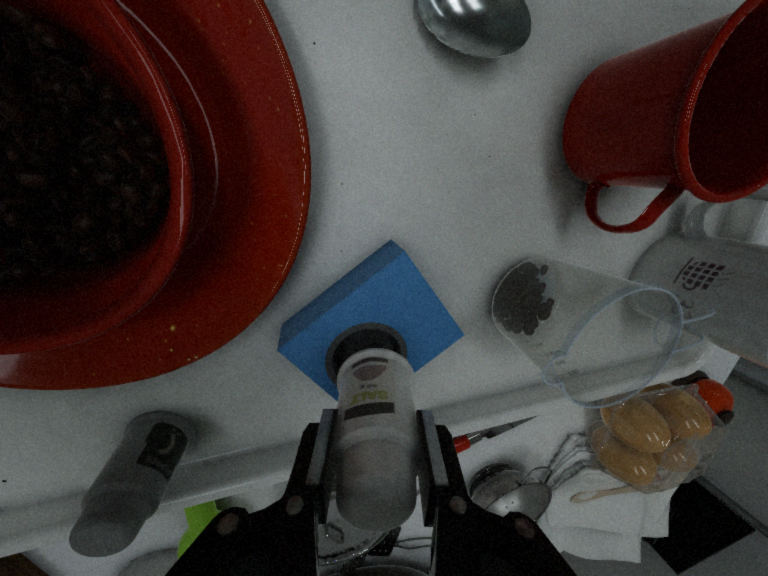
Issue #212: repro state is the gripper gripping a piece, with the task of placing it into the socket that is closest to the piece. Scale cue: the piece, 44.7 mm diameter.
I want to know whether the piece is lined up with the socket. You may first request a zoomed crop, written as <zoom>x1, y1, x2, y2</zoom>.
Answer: <zoom>250, 236, 590, 576</zoom>
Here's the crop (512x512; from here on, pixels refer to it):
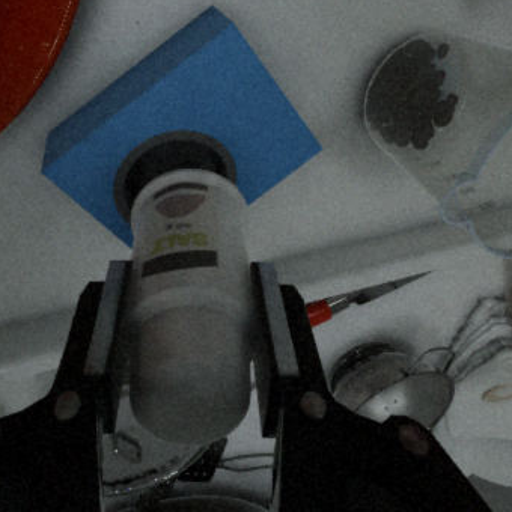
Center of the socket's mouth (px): (176, 186)
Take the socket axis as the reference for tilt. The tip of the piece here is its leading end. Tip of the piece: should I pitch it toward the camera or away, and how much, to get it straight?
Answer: Toward, 3°
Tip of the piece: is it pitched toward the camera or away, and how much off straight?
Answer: Away, 3°
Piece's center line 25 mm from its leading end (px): (190, 266)
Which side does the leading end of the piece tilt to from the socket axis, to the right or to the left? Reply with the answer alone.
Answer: Right
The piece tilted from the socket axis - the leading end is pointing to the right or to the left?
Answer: Right
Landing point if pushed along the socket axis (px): (177, 177)
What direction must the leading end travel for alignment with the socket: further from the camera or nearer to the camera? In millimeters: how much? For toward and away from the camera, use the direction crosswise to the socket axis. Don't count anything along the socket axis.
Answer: 3.9 mm further
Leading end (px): (189, 217)
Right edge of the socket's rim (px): (226, 169)
